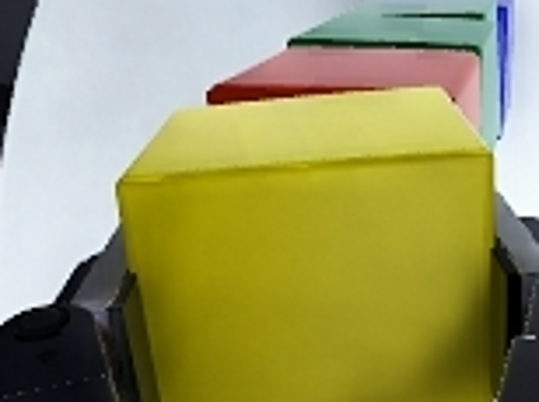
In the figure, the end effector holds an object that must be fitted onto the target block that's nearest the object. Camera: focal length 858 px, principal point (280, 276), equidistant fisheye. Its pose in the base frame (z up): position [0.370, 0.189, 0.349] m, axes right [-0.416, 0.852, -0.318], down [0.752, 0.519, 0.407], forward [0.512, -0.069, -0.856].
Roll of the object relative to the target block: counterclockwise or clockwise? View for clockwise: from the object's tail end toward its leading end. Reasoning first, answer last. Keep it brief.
Across its leading end, its midline runs from (186, 236) to (449, 213)
Matched to the target block, that would run from (185, 228) to (449, 220)
So it's rolled about 3° counterclockwise
=> counterclockwise
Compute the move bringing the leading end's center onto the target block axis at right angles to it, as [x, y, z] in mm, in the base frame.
[0.4, -0.5, 0.0]
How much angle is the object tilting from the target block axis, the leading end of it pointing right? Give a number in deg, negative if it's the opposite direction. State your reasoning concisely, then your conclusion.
Leading end at (317, 224)
50 mm back along its center line: (322, 344)
If it were straight, that would be at (217, 351)
The difference has a component of 102.1 px right
At about 6.99 px/mm, that's 102.1 / 6.99 = 14.6 mm
Its tail end leans asin(14.6 / 50) = 17° that way, so its leading end points left
=> -17
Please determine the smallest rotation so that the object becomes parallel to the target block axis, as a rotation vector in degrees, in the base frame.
[14, 10, 0]
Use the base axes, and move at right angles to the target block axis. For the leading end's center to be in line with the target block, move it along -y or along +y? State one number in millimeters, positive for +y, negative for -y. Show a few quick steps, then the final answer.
Move right ≈ -0.6 mm, along [-0.44, 0.90, 0.00]
Move down in the image ≈ 0.2 mm, along [0.90, 0.44, 0.00]
y: -0.6 × 0.9 + 0.2 × 0.44 = -0.5 mm
=> -0.5
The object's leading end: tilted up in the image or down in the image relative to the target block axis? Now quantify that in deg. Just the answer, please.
down, 3°
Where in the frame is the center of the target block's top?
(327, 208)
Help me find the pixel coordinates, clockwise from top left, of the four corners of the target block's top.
(202, 86), (454, 92), (448, 330), (221, 306)
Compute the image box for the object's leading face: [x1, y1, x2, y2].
[168, 83, 452, 351]
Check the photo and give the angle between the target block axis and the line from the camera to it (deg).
26°
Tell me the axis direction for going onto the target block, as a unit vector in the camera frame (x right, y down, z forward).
[0.32, -0.41, 0.86]
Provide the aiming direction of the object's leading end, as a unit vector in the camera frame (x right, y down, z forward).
[0.03, -0.38, 0.92]
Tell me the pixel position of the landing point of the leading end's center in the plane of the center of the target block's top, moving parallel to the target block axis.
(330, 208)
